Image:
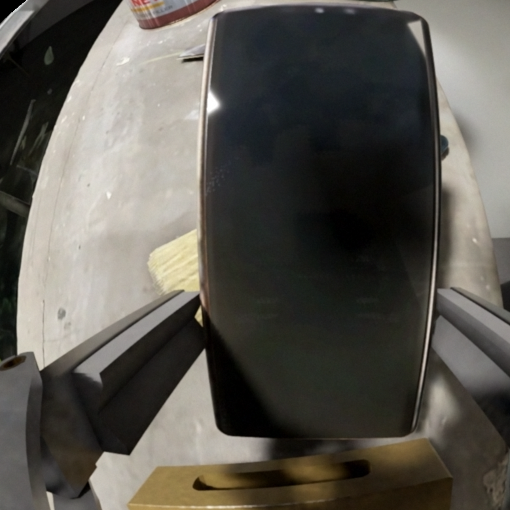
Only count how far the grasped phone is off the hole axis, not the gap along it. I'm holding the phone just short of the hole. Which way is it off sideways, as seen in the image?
Right.

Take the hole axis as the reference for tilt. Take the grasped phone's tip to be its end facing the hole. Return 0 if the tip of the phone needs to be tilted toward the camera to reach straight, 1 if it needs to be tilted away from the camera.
0

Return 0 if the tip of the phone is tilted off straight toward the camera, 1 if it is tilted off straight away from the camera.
1

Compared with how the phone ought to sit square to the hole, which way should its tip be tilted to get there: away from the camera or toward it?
Toward it

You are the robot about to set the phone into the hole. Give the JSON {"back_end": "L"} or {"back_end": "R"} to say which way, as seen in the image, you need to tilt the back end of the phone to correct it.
{"back_end": "L"}

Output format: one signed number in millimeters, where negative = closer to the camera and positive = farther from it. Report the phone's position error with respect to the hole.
-7.6

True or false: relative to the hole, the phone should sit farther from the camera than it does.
True

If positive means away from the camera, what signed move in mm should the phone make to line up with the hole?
+7.6 mm
